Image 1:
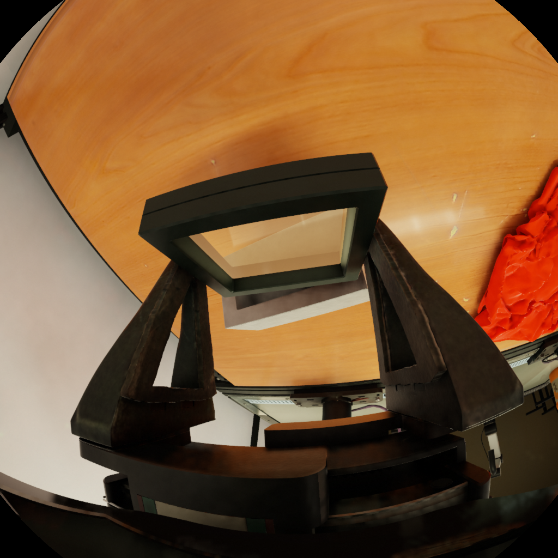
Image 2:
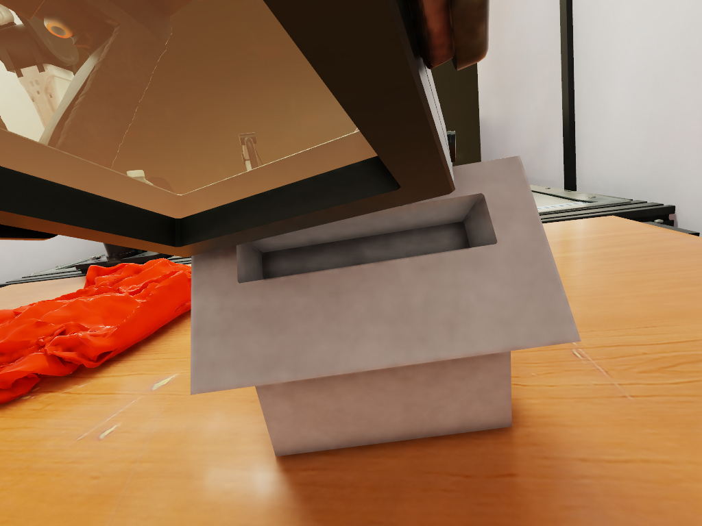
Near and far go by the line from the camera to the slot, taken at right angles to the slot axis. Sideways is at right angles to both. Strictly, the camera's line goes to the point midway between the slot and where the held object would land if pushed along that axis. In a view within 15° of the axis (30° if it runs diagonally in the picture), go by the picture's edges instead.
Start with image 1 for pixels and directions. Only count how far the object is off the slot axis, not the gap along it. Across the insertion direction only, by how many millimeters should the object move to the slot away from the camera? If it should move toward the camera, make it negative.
+14.1 mm

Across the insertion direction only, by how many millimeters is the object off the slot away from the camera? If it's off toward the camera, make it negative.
-14.1 mm

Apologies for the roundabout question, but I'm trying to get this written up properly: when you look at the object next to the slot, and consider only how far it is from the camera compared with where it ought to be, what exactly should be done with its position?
Move it farther from the camera

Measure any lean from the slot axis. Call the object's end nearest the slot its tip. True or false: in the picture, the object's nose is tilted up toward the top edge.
False

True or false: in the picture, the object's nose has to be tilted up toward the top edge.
True

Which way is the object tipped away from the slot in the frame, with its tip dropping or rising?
dropping

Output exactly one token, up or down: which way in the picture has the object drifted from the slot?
up

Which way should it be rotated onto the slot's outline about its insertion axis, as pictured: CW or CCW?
CCW

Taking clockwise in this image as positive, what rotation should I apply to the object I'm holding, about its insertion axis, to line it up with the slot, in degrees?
-4°

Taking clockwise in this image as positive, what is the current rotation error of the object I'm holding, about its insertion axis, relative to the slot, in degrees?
+4°

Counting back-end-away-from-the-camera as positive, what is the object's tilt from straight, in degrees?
-16 degrees
